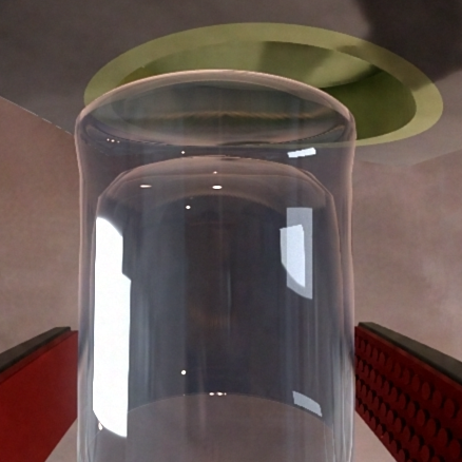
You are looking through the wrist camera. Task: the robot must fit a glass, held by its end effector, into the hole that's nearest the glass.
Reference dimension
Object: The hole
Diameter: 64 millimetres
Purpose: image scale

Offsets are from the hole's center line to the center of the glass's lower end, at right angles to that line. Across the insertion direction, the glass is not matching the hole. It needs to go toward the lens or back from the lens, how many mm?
Toward the lens, 6 mm.

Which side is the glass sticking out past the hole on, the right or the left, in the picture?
left

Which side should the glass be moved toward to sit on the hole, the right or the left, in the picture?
right
